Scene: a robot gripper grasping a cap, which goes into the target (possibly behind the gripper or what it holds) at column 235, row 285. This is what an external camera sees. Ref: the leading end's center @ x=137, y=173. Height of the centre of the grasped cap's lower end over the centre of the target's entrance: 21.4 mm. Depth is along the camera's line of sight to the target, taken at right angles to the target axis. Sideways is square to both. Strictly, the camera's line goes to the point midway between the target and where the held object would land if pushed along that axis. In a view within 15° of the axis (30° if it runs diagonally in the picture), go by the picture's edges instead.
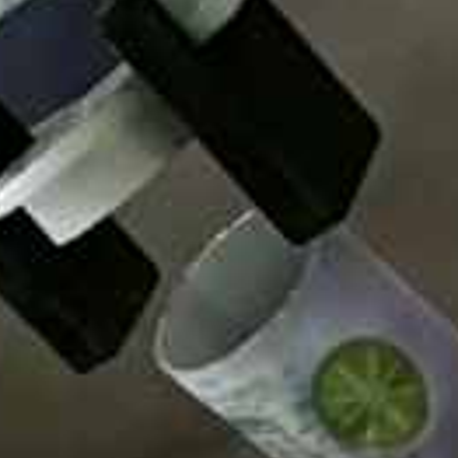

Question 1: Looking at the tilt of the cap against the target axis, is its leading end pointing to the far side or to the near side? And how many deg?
near side, 14°

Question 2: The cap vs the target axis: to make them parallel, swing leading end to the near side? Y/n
no

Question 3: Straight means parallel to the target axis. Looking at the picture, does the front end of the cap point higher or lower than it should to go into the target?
lower
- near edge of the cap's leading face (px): x=150, y=178
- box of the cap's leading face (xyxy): [56, 100, 221, 245]
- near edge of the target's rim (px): x=273, y=318
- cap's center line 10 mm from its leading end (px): x=86, y=114
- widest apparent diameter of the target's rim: 213 px
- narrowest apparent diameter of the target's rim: 93 px
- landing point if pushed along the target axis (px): x=250, y=269
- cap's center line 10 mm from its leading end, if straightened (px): x=81, y=125
